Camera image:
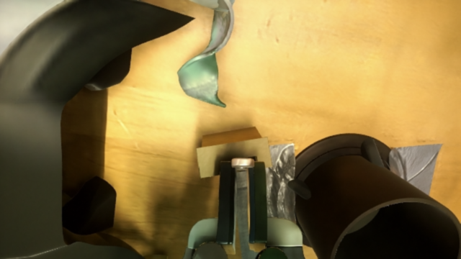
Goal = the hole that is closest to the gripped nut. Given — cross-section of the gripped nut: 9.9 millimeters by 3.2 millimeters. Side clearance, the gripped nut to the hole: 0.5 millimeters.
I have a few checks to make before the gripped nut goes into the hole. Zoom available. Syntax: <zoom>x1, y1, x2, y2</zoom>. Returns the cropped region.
<zoom>210, 120, 310, 220</zoom>
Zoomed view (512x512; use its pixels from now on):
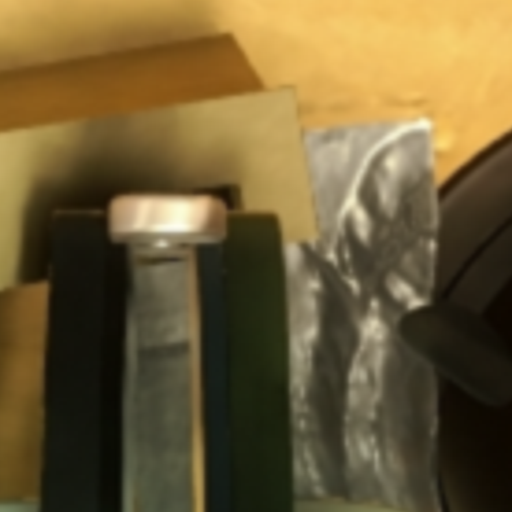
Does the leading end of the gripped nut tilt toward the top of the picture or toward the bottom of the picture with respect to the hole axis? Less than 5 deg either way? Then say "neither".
down
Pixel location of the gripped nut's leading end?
(162, 240)
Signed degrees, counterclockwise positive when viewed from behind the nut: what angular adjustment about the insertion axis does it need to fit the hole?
+10
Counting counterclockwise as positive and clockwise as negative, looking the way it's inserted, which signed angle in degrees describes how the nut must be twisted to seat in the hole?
10°
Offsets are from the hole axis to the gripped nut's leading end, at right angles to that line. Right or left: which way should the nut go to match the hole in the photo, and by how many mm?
Right, 3 mm
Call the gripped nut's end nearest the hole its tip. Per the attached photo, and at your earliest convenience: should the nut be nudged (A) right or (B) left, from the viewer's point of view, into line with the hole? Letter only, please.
A
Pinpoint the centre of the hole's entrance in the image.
(190, 211)
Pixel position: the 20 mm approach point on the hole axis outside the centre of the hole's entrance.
(202, 226)
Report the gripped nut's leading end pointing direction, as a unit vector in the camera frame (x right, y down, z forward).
[0.02, 0.24, 0.97]
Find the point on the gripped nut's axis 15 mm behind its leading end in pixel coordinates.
(166, 224)
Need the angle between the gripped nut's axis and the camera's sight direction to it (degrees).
6
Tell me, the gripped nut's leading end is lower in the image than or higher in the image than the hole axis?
lower
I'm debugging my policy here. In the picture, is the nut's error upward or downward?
Downward
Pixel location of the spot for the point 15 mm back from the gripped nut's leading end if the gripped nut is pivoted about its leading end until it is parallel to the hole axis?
(167, 255)
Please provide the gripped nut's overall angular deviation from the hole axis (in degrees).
10
